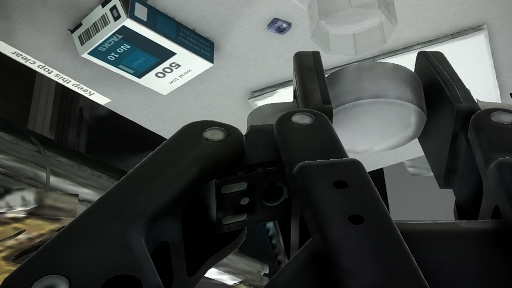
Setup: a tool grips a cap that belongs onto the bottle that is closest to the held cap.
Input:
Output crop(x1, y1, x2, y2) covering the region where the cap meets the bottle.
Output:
crop(260, 0, 450, 190)
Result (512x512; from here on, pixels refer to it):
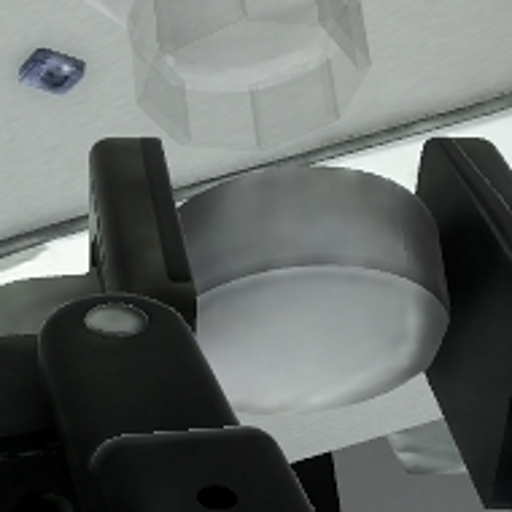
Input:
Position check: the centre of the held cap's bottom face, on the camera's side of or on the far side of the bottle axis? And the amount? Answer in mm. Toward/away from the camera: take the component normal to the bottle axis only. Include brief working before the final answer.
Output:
Leading end at x=288, y=248, bottle at x=252, y=85
Gap along the axis ≈ 16.6 mm
Pushed straight on, it lands at x=271, y=116
Its miss has a component of 33.4 px away from the camera
Scale that way ≈ 5.68 px/mm
Offset = 33.4 / 5.68 = 5.9 mm
=> Far side, 5.9 mm
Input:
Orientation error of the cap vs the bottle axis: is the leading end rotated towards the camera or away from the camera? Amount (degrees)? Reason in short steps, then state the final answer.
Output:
If it were straight, the cap would be seen about 59° from end-on
It's seen about 57° from end-on
Its tail end leans 59 - 57 = 2° towards the camera, so its leading end points away from the camera
=> Away, 2 degrees
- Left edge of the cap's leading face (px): x=144, y=266
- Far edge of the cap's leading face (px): x=297, y=321
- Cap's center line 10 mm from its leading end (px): x=298, y=331
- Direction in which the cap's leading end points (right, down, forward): [0.00, -0.87, 0.49]
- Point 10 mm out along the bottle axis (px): x=262, y=164
